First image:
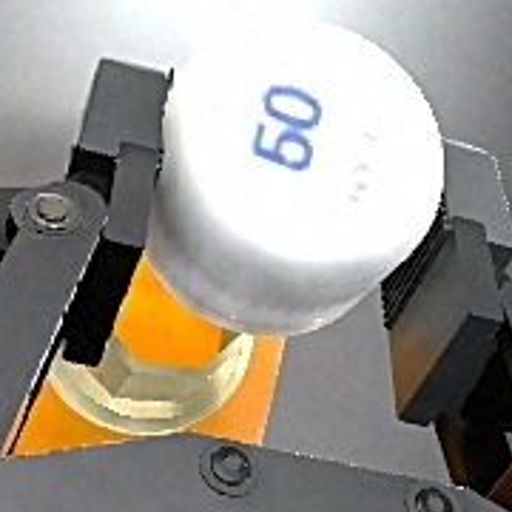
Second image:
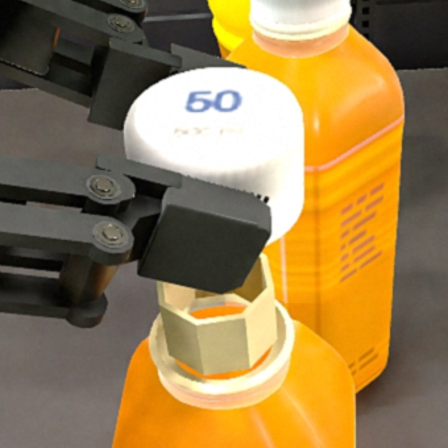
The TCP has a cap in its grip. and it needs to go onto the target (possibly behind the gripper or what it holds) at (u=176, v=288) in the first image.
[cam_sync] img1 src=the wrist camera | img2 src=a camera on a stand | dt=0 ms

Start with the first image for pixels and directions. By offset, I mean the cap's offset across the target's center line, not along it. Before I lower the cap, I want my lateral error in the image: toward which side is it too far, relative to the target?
The right.
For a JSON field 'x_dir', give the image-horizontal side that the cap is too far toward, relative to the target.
right
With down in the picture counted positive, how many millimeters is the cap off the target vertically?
-2.7 mm
